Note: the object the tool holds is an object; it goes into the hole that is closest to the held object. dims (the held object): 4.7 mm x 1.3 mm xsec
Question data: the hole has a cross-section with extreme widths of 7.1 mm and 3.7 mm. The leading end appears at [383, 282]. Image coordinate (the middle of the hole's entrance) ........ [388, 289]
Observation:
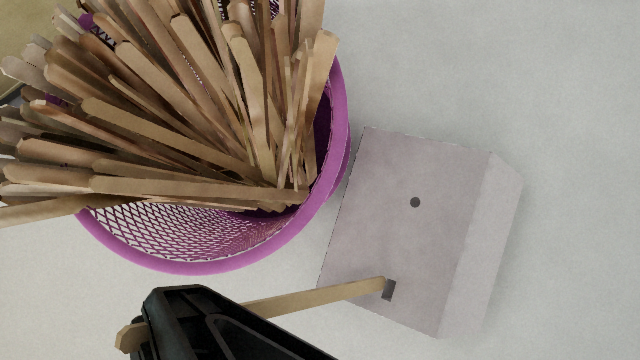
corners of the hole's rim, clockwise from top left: [386, 277], [396, 281], [390, 302], [380, 298]
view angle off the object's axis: 25°
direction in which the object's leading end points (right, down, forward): [0.51, 0.06, 0.86]
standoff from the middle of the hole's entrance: 2.5 mm
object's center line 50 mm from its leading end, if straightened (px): [302, 276]
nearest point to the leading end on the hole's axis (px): [385, 289]
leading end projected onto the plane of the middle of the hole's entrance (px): [386, 282]
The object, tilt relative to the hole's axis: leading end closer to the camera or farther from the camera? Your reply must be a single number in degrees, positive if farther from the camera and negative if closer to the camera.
1
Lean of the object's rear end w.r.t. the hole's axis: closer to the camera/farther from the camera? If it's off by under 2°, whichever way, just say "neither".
neither
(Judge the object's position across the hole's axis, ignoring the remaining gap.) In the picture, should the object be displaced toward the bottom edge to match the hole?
Yes
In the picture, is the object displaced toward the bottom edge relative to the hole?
No
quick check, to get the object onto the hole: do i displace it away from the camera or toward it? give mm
toward the camera, 0.9 mm
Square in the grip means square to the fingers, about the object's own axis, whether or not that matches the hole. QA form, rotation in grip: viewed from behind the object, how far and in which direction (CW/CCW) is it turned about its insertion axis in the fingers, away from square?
23° CCW
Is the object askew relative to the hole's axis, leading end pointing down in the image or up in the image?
up
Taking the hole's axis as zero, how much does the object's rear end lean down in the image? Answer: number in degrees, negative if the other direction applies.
7
